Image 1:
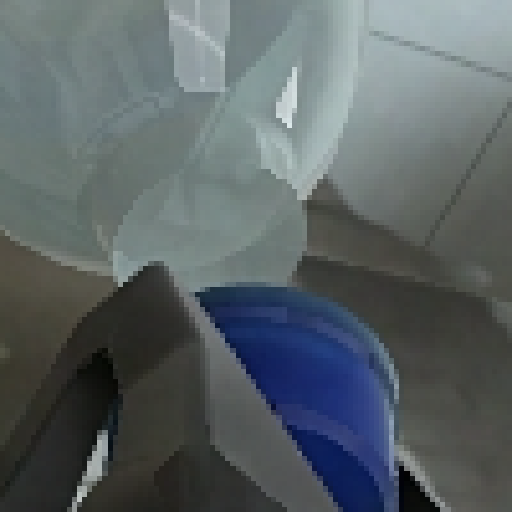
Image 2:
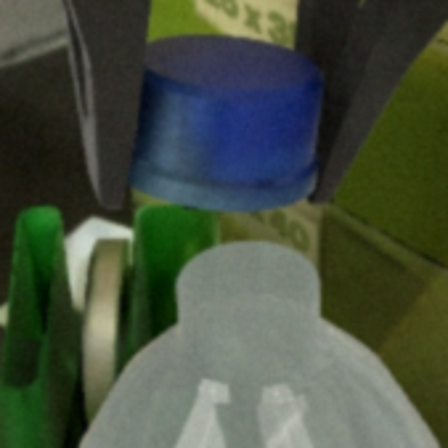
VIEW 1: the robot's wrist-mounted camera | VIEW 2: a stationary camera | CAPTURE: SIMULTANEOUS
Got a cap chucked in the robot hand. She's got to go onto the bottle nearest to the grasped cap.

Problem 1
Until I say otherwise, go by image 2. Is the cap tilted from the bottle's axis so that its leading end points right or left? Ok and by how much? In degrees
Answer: Left, 9 degrees
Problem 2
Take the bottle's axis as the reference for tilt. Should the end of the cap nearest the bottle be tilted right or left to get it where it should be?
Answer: right
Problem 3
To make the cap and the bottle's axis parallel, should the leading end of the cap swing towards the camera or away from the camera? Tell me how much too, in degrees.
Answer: Away, 13 degrees
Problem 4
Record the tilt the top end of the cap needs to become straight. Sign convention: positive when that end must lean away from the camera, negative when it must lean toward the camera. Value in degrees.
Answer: -13°
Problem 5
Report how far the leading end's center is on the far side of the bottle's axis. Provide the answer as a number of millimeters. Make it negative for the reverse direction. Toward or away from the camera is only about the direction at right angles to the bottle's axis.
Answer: 3.5
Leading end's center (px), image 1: (251, 399)
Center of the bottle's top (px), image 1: (210, 246)
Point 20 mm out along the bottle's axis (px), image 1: (249, 345)
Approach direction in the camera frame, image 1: [-0.23, -0.65, 0.73]
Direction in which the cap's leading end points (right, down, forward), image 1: [0.04, -0.65, 0.76]
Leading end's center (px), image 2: (214, 170)
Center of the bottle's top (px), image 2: (247, 283)
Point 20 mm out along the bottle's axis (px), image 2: (243, 194)
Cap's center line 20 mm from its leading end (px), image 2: (226, 60)
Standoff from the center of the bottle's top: 22.9 mm
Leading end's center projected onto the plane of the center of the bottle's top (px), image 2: (220, 273)
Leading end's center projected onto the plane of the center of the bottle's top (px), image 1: (208, 282)
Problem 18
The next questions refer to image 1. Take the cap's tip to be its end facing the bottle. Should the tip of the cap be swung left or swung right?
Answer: It should be swung left.
